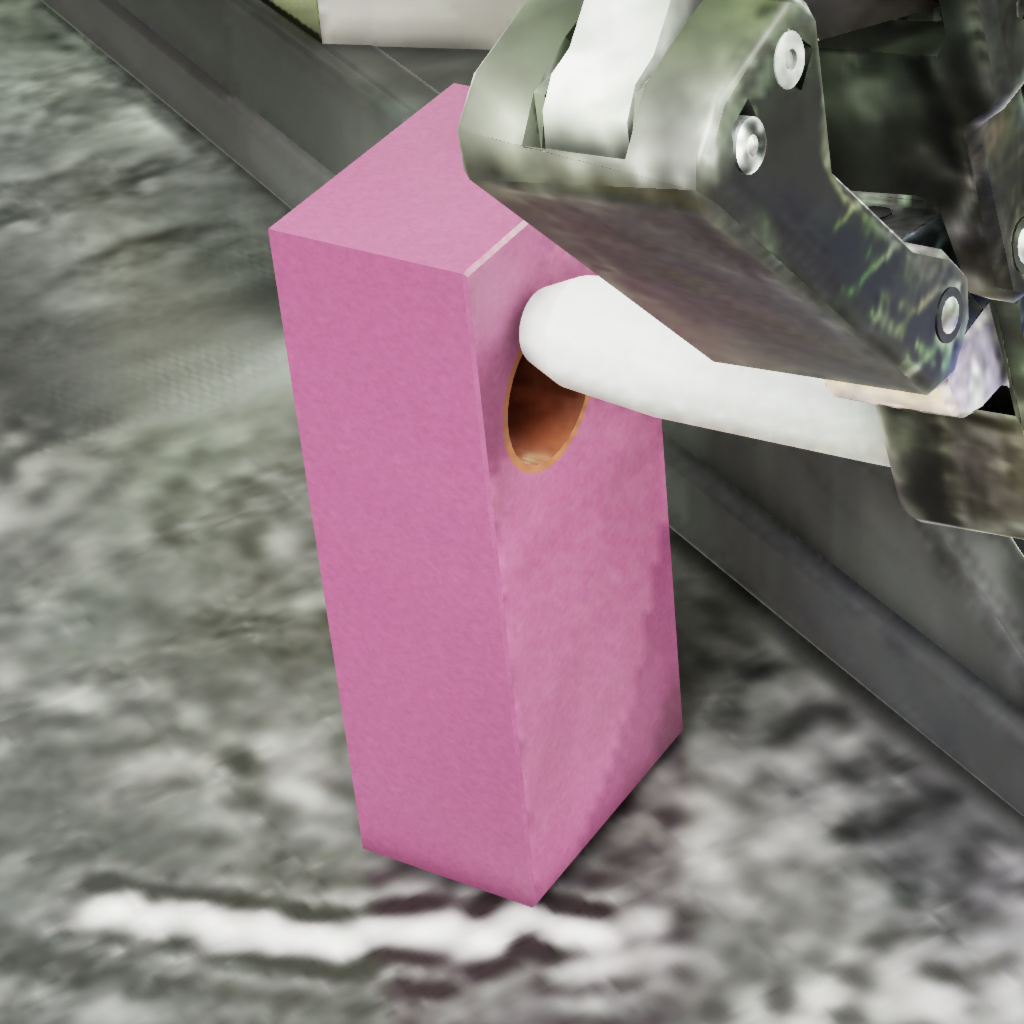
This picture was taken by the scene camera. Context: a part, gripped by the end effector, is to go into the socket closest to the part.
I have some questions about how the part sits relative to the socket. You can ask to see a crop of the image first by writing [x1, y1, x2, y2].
[290, 0, 790, 500]
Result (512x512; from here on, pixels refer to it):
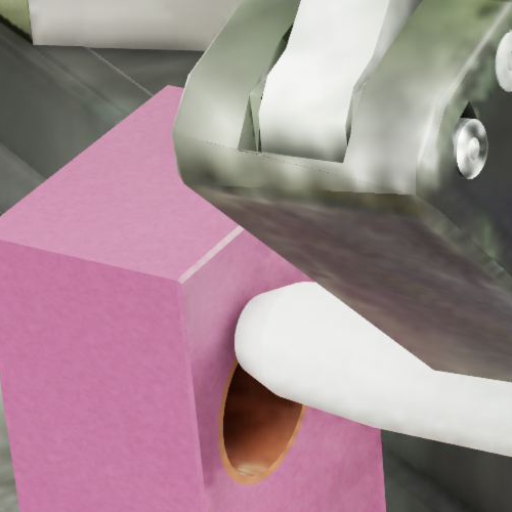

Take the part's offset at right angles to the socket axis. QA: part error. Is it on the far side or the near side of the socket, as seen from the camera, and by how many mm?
Near side, 9.3 mm

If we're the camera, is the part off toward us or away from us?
toward us

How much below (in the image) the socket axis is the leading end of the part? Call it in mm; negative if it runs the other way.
-8.2

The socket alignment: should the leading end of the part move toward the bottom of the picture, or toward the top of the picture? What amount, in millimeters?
8.2 mm down

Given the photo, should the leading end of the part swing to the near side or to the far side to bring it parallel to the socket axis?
near side

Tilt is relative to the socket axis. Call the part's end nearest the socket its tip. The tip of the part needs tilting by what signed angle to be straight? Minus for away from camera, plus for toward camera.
+4°

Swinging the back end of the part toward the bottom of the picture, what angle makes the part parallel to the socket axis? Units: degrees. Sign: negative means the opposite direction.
+3

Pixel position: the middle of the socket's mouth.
(266, 399)

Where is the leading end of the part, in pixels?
(255, 332)

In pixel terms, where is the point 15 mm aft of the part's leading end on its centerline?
(352, 349)

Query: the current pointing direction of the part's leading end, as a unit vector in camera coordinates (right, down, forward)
[-0.83, -0.18, 0.53]

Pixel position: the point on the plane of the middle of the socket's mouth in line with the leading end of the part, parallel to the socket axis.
(248, 331)

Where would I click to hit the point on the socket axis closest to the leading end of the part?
(272, 400)
